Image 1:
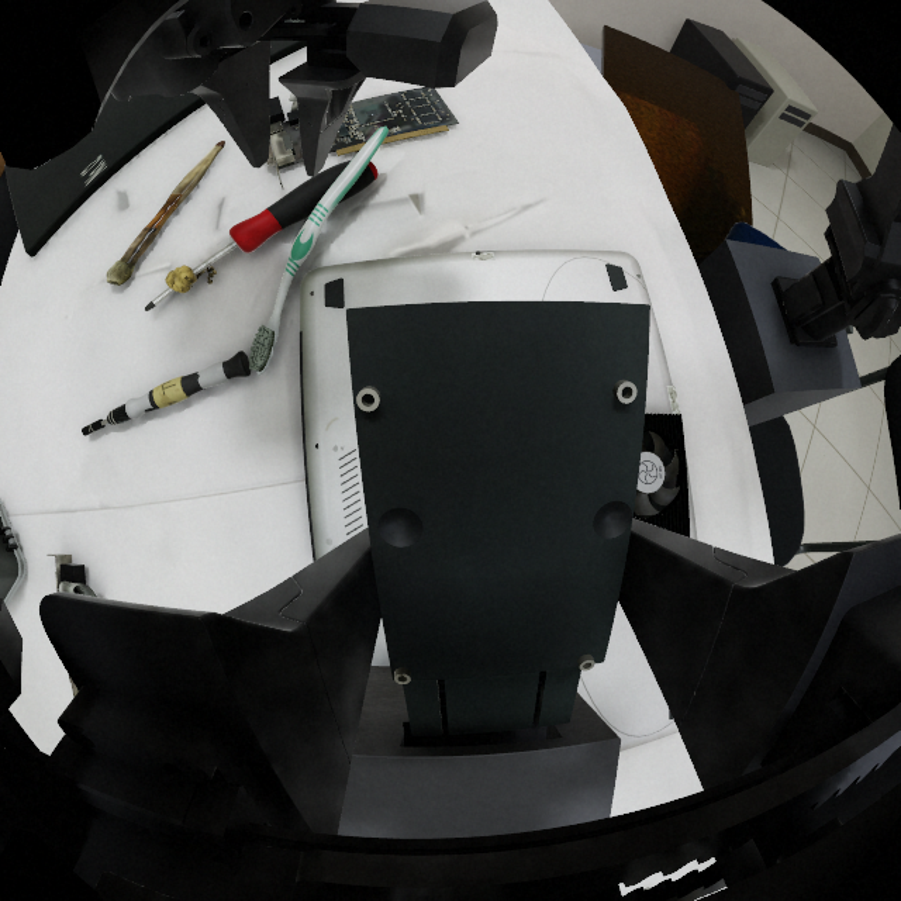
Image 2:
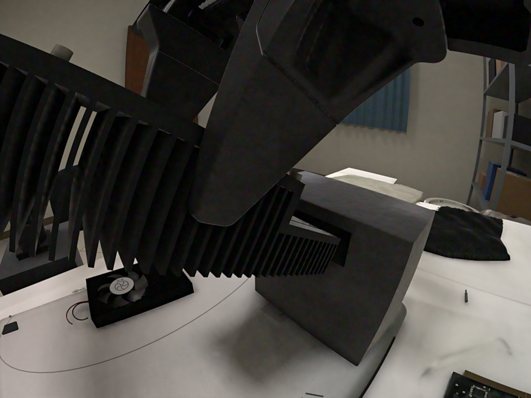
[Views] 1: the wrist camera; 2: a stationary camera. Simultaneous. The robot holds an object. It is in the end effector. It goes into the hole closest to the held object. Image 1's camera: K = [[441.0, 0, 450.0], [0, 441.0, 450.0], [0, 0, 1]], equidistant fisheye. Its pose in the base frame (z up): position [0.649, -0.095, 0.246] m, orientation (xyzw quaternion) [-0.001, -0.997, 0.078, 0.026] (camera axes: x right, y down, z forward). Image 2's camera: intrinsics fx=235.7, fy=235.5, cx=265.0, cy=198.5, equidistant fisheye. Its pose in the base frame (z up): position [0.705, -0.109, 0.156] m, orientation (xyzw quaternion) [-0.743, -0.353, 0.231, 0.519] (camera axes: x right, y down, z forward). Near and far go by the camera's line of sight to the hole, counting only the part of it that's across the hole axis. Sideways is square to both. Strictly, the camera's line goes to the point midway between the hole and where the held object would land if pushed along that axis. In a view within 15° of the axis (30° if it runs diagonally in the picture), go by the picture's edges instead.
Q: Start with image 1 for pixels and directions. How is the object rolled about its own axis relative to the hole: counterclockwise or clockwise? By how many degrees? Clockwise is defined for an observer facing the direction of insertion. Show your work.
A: Across its leading end, its midline runs from (412, 714) to (563, 702)
Matched to the hole, that would run from (412, 716) to (563, 701)
So it's rolled about 2° clockwise
Final answer: clockwise, 2°
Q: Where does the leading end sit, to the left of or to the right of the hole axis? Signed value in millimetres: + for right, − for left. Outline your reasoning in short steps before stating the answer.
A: Leading end at (489, 711), hole at (479, 732)
Gap along the axis ≈ 8.5 mm
Pushed straight in, it lands at (488, 730)
Its miss has a component of 9.1 px right
Scale that way ≈ 2.7 px/mm
Offset = 9.1 / 2.7 = 3.4 mm
Final answer: 3.4
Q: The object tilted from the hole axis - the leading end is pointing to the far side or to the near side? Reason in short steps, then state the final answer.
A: If it were straight, the object would be seen about 65° from end-on
It's seen about 37° from end-on
Its back end leans 65 - 37 = 28° to the near side, so its leading end points to the far side
Final answer: far side
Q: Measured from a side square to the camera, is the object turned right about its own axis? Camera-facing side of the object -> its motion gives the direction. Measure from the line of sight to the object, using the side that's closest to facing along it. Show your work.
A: Across its leading end, its midline runs from (412, 714) to (563, 702)
Square to the camera, that would run from (413, 707) to (564, 709)
So it's rolled about 7° right
Final answer: yes
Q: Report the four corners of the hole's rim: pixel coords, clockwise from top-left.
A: (403, 721), (547, 714), (562, 737), (400, 746)
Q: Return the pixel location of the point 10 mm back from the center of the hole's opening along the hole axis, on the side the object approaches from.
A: (479, 709)
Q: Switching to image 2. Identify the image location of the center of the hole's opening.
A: (306, 230)
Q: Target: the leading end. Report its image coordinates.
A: (291, 234)
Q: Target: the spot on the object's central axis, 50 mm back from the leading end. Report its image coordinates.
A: (224, 219)
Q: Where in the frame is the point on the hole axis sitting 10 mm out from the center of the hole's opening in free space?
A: (294, 236)
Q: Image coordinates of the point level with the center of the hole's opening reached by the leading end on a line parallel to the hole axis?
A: (301, 230)
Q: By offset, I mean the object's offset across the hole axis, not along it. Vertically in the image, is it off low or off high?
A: High
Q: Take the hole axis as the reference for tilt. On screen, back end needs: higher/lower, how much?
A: Lower, 19°
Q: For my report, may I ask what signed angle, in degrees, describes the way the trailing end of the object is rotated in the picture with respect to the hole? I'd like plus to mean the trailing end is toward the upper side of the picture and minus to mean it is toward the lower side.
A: +19°
